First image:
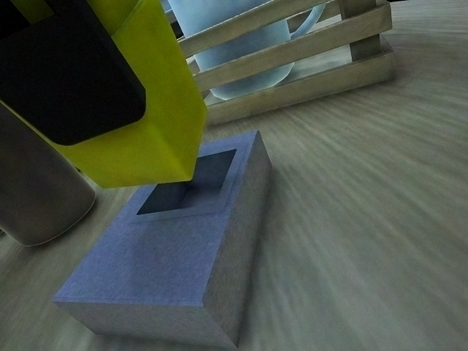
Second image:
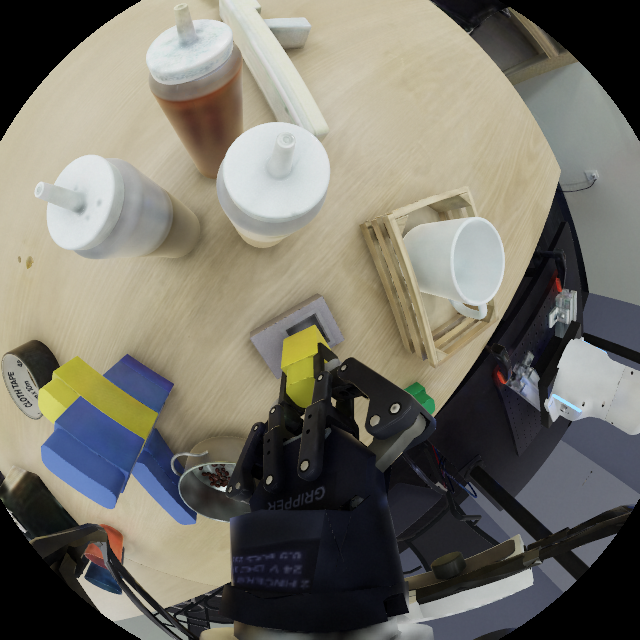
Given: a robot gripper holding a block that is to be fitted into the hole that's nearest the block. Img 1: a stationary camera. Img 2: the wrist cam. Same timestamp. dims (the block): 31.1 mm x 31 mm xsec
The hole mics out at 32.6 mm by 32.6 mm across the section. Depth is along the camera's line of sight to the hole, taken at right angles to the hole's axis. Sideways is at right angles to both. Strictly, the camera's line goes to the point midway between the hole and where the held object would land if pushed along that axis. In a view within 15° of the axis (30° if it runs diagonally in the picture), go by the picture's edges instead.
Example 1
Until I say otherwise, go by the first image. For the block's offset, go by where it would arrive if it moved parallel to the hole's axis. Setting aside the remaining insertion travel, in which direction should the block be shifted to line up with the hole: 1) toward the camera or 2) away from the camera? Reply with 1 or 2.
2

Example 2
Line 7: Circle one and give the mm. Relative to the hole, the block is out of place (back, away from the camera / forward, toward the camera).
Forward, toward the camera, 3.9 mm

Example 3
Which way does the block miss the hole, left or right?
left

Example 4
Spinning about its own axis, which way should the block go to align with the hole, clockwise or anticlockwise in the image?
It should go clockwise.

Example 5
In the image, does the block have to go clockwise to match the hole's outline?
Yes.

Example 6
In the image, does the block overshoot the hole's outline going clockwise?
No.

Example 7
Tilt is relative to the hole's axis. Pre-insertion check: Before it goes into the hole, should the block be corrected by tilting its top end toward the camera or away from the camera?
Its top end should be tilted 19° away from the camera.

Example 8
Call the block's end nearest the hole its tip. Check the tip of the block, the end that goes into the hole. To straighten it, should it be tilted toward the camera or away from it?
Toward the camera

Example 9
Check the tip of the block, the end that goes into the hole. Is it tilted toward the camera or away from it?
Away from it
